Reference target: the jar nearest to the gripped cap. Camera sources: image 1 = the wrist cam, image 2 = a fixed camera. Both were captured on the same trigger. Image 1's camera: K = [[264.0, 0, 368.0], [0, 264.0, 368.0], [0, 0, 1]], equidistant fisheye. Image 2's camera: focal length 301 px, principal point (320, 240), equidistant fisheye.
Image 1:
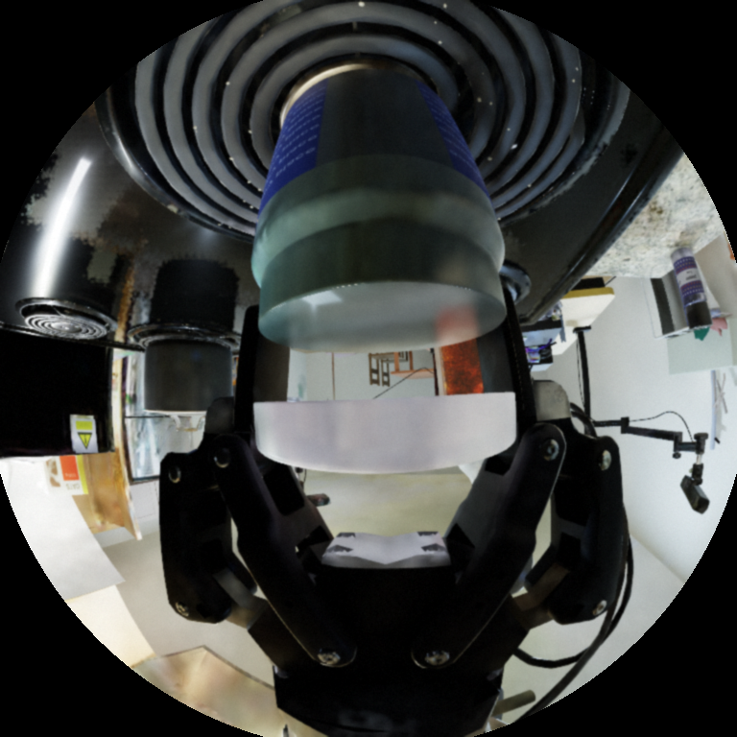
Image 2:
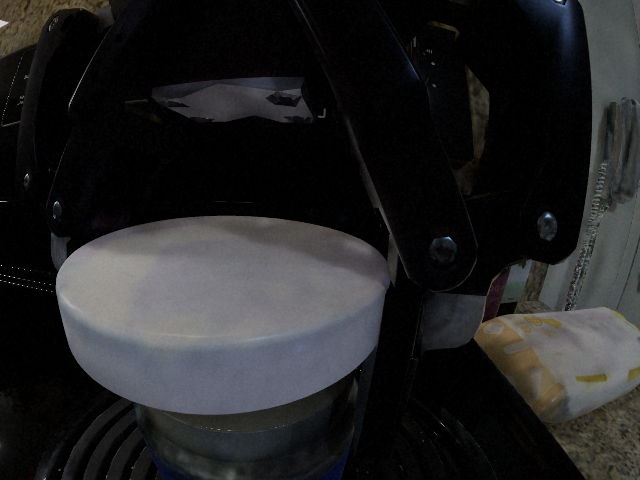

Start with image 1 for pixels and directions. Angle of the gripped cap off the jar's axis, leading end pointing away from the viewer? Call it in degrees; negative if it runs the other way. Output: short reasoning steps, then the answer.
If it were straight, the gripped cap would be seen about 91° from end-on
It's seen about 89° from end-on
Its tail end leans 91 - 89 = 2° toward the viewer, so its leading end points away from the viewer
=> 2

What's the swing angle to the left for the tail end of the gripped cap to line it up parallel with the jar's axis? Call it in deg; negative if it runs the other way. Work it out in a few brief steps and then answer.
Leading end at (383, 399)
10 mm back along its center line: (384, 437)
If it were straight, that would be at (384, 437)
The difference has a component of 0.7 px to the left
At about 3.79 px/mm, that's 0.7 / 3.79 = 0.2 mm
Its tail end leans asin(0.2 / 10) = 1° that way, so its leading end points to the right
=> -1

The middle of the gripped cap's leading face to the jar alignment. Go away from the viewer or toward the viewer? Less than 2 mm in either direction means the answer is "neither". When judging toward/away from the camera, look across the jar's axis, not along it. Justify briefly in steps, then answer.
Image 1: leading end at (383, 399), jar at (381, 333)
Image 2: leading end at (223, 298), jar at (242, 340)
Let g be the gap along the axis, d the offset away from image 1's camera, and s the offset to the right in image 1
s ≈ -0.5 mm
In image 1 it looks 17.3 mm out along the axis: 0.97 g + 0.24 d = 17.3
In image 2 it looks 9.0 mm out along the axis: 0.81 g - 0.54 d - 0.25 s = 9.0
Solving: g = 16.0 mm, d = 7.5 mm
=> Toward

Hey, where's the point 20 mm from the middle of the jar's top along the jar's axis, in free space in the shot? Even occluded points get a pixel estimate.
(385, 416)

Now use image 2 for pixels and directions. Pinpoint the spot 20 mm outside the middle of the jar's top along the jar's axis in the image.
(239, 268)

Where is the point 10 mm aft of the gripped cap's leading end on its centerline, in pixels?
(221, 253)

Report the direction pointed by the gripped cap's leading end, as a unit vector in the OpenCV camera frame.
[-0.06, 0.96, 0.26]

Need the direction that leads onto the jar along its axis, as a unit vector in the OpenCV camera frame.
[-0.08, 0.95, 0.29]

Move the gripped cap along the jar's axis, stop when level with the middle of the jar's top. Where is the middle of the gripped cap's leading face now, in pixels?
(228, 356)

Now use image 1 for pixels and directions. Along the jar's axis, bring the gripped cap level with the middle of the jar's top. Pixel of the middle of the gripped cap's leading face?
(380, 340)
